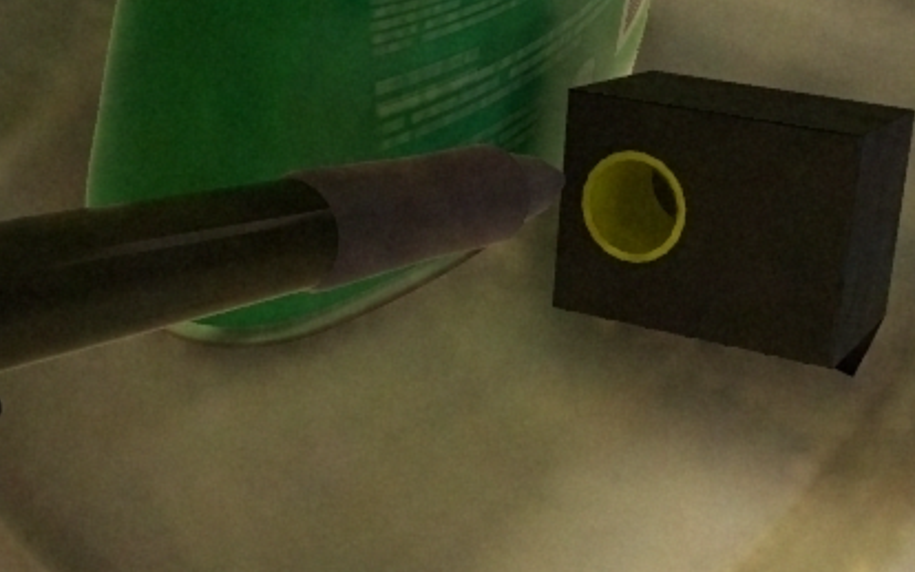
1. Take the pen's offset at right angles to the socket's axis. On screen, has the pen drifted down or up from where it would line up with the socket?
Up
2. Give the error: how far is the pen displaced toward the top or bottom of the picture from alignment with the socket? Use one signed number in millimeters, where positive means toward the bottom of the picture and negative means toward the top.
-6.6 mm
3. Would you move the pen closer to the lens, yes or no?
Yes
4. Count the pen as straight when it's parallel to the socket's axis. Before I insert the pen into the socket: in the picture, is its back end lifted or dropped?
Lifted
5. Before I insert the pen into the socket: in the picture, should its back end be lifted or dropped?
Dropped
